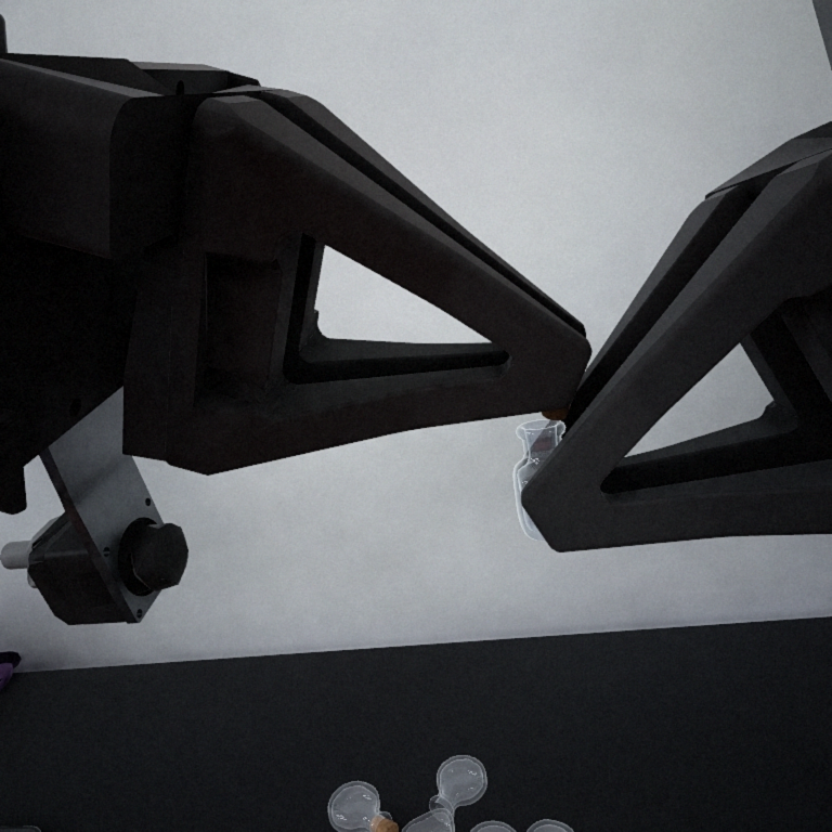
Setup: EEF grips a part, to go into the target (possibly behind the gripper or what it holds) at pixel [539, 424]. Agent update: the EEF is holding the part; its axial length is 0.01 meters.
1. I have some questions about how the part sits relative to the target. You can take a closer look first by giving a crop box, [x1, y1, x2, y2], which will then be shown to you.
[500, 360, 610, 470]
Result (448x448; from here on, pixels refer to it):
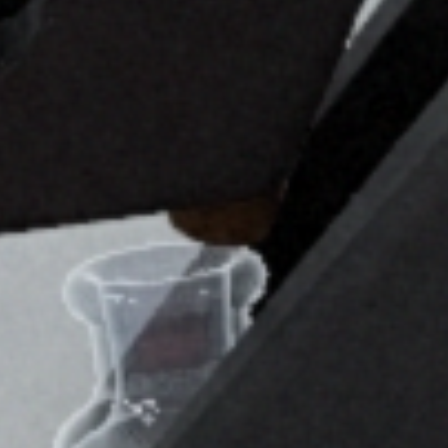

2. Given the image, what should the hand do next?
Swing the part's back end 13° left and 5° to the far side, pivoting on its bottom. Shift the part 3.0 mm left and 0.7 mm to the near side. Then push it straight in.
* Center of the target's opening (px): [161, 264]
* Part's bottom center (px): [216, 235]
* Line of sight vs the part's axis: 73°
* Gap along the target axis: 1.1 mm
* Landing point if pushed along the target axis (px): [218, 256]
